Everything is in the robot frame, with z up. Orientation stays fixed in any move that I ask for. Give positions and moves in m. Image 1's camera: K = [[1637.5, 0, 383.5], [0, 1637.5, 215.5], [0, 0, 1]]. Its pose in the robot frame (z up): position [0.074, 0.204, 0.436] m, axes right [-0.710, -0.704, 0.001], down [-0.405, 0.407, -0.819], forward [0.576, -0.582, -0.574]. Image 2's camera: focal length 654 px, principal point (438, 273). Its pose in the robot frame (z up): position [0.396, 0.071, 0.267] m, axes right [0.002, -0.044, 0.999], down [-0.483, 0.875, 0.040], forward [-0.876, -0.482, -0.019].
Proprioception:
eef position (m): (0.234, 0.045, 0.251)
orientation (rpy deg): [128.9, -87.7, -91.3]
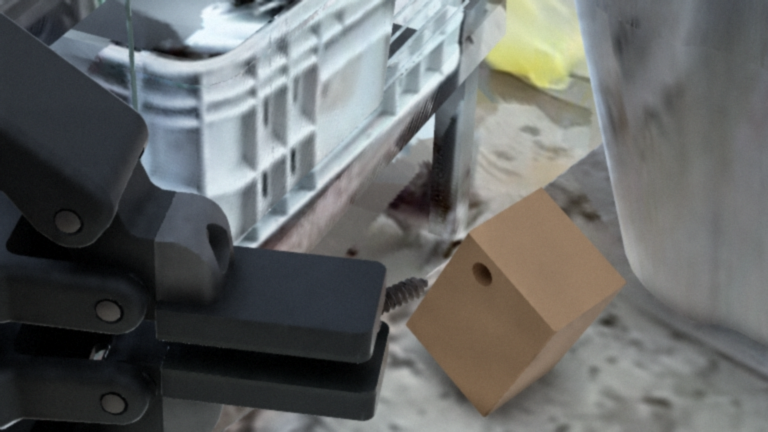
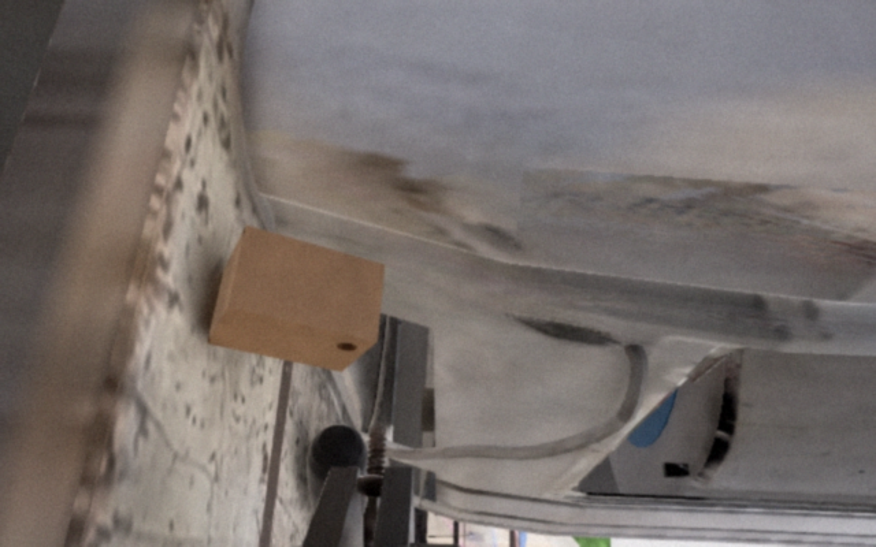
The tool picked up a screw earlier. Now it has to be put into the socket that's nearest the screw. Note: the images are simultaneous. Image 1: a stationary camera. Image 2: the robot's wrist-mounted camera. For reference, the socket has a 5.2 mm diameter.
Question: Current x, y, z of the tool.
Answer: (0.234, 0.045, 0.251)
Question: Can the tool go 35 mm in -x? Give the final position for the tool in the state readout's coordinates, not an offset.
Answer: (0.199, 0.045, 0.251)
